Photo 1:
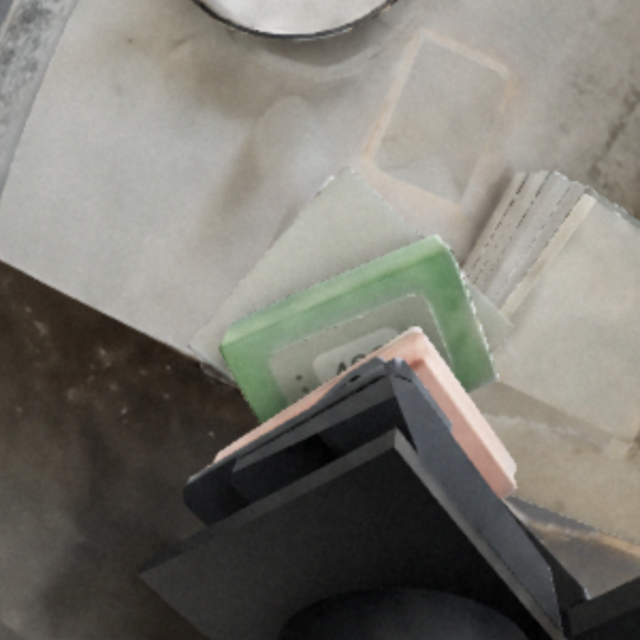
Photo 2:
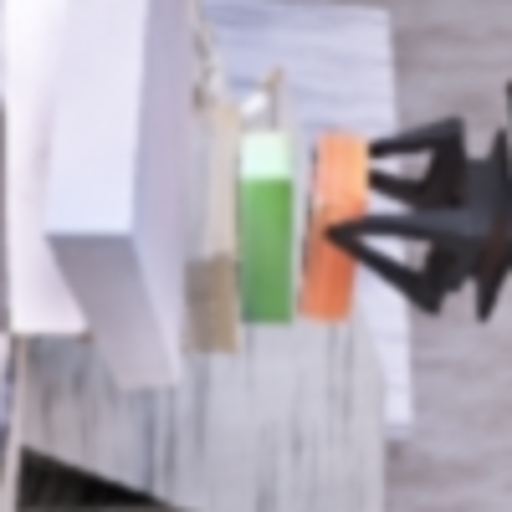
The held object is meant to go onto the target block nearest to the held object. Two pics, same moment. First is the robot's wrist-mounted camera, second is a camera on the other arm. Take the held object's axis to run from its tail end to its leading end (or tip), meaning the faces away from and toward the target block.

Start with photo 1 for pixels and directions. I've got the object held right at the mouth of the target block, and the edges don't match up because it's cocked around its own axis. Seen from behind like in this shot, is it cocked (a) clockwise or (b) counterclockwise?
b
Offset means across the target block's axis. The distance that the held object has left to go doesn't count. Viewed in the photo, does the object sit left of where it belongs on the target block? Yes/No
Yes
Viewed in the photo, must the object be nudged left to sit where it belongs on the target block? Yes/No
No
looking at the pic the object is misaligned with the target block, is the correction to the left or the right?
to the right
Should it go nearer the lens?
Yes
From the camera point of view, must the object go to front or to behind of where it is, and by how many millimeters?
To front, 32.1 mm
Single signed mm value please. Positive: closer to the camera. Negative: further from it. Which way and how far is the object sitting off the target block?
-32.1
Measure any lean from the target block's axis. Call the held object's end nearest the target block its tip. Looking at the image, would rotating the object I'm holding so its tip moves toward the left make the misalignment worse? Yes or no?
No
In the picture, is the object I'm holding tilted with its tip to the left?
No
